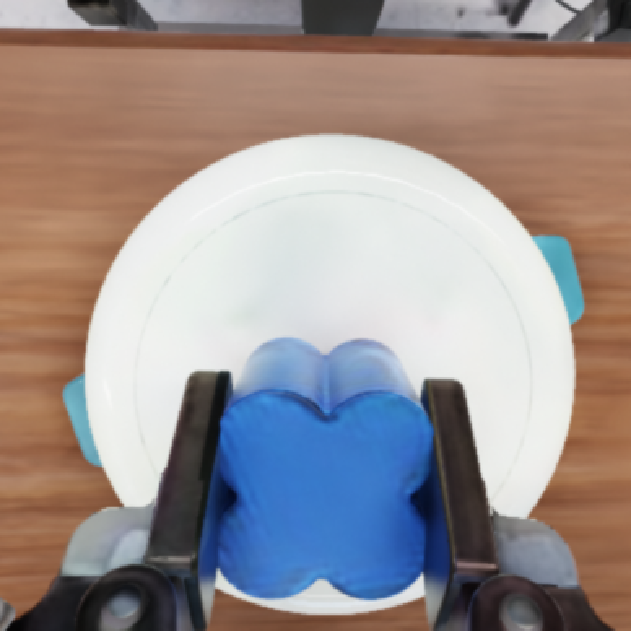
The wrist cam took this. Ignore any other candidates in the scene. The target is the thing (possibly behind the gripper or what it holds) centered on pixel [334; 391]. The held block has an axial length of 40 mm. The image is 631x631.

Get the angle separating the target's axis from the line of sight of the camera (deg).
16

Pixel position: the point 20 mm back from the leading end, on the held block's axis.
(323, 450)

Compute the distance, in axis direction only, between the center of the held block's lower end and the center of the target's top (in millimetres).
3

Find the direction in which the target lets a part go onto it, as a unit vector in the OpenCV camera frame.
[-0.05, -0.10, 0.99]

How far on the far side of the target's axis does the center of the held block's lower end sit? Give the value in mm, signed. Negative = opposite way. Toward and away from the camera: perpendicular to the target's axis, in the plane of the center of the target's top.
4

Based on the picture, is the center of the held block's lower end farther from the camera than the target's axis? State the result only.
Yes

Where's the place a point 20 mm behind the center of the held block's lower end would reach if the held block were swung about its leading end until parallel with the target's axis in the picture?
(325, 448)

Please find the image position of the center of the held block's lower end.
(322, 416)

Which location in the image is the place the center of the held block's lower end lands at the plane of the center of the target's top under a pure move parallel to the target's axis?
(322, 411)

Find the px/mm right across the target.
4.3

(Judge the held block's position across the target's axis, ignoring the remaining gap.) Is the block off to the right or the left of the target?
It's off to the left.

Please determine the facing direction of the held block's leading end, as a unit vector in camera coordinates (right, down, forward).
[-0.04, -0.13, 0.99]
